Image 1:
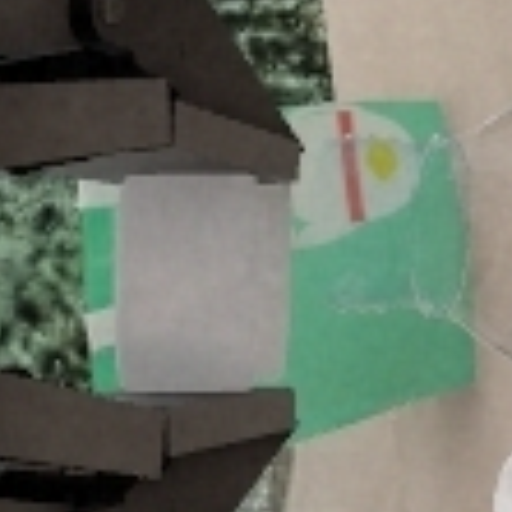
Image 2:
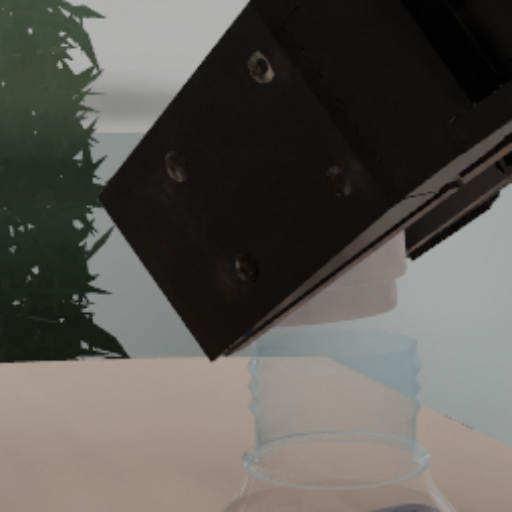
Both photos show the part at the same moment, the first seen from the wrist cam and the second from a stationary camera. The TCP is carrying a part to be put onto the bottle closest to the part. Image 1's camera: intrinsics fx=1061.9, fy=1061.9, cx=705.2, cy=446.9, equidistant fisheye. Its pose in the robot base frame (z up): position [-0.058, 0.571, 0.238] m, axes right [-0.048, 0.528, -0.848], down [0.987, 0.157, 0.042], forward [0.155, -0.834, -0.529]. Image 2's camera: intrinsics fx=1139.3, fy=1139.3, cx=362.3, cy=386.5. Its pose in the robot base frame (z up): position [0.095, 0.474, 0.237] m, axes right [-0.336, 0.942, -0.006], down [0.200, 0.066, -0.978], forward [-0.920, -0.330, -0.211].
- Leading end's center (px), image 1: (280, 282)
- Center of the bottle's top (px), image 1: (336, 222)
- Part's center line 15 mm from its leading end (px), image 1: (182, 282)
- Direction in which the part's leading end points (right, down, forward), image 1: [0.88, -0.03, 0.48]
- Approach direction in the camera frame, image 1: [0.85, -0.04, 0.53]
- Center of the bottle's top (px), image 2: (335, 356)
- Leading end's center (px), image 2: (297, 312)
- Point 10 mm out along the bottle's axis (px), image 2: (334, 291)
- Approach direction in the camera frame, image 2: [0.01, 0.98, 0.21]
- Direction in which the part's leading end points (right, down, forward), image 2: [0.06, 0.98, 0.19]
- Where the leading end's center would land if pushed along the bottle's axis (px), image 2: (298, 366)
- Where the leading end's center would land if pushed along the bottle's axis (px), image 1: (331, 282)

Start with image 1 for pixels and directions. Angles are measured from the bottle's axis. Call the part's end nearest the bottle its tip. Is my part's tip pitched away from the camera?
No.

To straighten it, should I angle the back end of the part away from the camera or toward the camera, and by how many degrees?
Toward the camera, 4 degrees

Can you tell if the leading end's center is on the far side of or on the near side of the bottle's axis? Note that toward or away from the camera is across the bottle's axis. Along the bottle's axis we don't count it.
Far side

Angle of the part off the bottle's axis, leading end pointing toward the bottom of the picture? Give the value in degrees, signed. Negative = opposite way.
0
